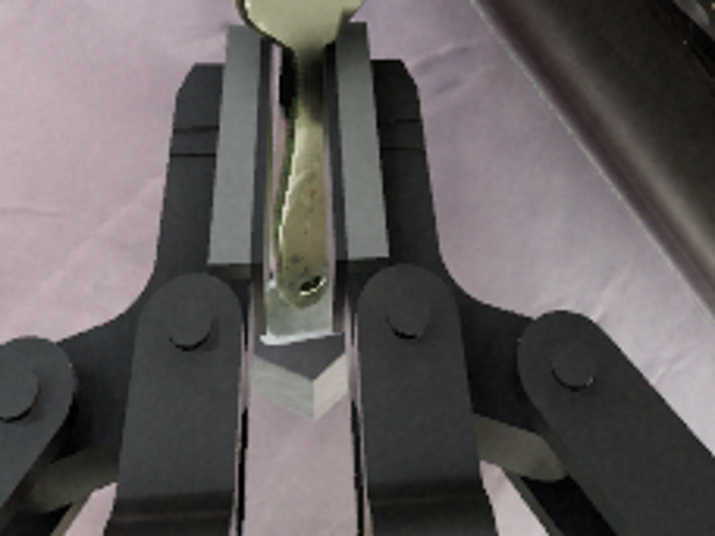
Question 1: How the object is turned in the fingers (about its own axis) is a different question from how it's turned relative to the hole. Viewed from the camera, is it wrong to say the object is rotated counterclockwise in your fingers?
No
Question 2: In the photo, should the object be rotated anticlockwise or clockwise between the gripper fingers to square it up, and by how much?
It should be rotated 21.6° clockwise between the fingers.
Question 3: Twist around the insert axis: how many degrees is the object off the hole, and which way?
15.5°, counterclockwise
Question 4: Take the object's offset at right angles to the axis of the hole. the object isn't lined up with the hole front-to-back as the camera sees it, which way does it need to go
forward, toward the camera
